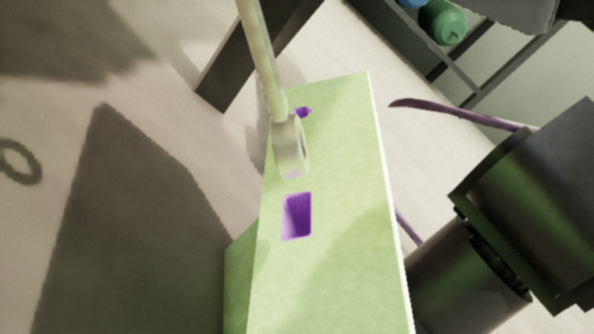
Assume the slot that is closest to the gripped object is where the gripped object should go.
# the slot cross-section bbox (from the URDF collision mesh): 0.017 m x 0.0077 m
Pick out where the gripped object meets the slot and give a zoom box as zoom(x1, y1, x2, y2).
zoom(150, 0, 470, 320)
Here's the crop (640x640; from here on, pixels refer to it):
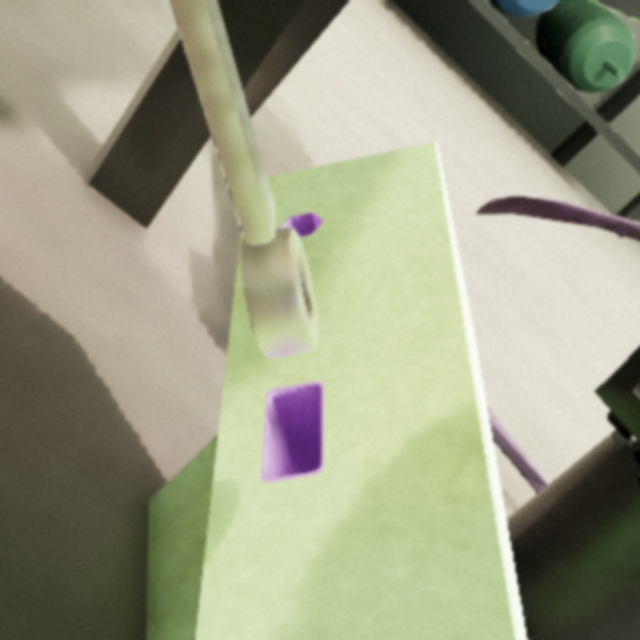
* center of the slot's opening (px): (293, 429)
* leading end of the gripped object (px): (294, 340)
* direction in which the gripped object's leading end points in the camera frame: [0.22, 0.75, 0.62]
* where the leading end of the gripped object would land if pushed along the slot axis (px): (312, 395)
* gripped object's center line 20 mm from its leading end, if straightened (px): (253, 215)
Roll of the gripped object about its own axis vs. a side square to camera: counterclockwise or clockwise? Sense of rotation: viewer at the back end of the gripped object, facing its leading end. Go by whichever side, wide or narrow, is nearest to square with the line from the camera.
clockwise
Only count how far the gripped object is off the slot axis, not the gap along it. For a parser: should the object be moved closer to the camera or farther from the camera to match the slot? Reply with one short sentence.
It should be moved closer to the camera.
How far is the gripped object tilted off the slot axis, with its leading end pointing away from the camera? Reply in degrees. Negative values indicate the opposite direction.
+2
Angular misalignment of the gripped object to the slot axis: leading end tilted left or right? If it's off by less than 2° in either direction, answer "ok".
ok
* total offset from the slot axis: 6.7 mm
